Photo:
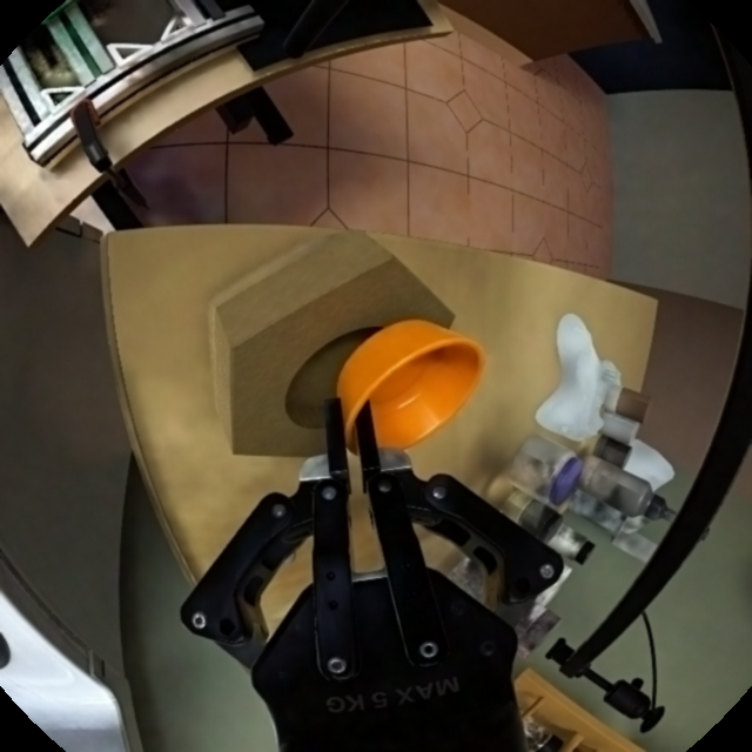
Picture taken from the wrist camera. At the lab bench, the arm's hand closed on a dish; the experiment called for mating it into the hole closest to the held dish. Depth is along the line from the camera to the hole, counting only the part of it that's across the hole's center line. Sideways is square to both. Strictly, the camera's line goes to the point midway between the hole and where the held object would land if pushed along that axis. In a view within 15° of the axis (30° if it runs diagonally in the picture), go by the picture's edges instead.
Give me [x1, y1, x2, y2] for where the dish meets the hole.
[250, 170, 530, 450]
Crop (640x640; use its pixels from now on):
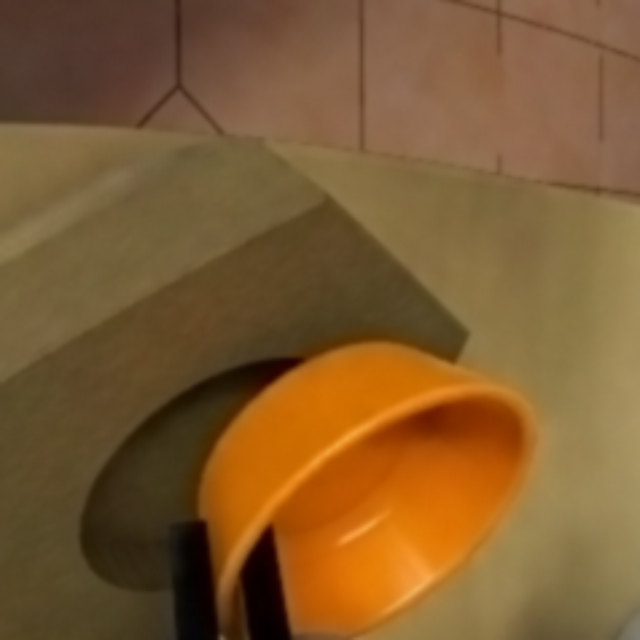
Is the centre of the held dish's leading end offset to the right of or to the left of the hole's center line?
right
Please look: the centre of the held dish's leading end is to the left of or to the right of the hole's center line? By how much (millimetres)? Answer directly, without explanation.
right, 21.6 mm
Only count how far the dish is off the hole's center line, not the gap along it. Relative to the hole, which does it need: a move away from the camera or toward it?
away
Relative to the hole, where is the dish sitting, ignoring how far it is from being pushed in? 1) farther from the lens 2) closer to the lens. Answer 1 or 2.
2
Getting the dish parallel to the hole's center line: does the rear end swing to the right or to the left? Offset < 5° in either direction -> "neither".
neither
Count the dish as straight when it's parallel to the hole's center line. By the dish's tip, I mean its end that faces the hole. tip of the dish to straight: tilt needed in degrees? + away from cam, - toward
-3°
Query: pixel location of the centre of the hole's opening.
(226, 486)
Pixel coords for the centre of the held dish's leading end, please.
(320, 450)
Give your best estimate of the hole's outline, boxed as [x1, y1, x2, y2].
[80, 357, 356, 591]
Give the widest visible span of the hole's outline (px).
316 px
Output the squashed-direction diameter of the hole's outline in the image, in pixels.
175 px
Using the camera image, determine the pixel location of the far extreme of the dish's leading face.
(356, 507)
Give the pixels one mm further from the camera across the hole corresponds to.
2.4
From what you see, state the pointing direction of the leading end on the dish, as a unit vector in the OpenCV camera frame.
[-0.49, -0.67, 0.56]
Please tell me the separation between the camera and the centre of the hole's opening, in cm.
17.8 cm
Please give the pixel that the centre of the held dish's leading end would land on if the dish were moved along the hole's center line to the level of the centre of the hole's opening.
(294, 420)
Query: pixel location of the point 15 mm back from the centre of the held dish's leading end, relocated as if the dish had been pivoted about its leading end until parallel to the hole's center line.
(360, 497)
